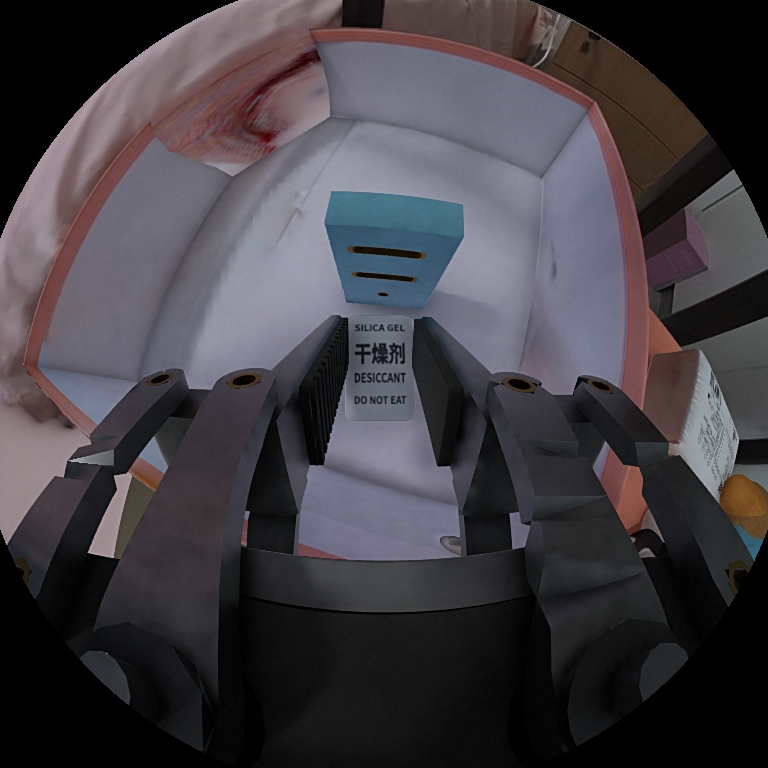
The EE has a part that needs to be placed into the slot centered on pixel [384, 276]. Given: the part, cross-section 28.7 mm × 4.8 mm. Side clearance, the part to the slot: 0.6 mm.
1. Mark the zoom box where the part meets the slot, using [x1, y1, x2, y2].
[190, 190, 510, 510]
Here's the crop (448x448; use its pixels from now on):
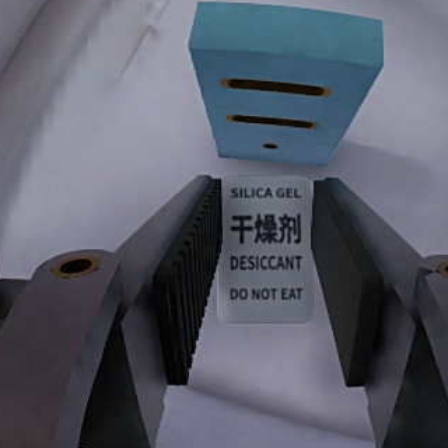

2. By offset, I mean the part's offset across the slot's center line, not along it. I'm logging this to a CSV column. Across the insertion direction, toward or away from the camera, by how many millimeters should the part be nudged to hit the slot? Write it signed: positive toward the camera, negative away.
-16.8

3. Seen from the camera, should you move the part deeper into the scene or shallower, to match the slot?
Deeper

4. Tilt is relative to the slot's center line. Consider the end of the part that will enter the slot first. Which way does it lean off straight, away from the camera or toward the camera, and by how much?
Away from the camera, 4°

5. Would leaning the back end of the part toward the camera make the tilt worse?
Yes

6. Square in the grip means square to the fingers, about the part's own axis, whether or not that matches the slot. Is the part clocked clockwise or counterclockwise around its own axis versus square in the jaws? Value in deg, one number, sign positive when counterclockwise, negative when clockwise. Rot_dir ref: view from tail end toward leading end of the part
-1

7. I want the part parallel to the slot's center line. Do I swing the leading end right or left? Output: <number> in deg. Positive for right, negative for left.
5

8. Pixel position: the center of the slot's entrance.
[272, 121]

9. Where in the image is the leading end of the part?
[265, 175]

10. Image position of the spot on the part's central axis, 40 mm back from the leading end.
[266, 306]

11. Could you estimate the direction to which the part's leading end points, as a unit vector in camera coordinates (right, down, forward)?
[-0.01, -0.99, 0.12]

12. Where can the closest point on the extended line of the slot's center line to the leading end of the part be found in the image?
[266, 188]

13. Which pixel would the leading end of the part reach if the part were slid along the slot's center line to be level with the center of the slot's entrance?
[273, 100]
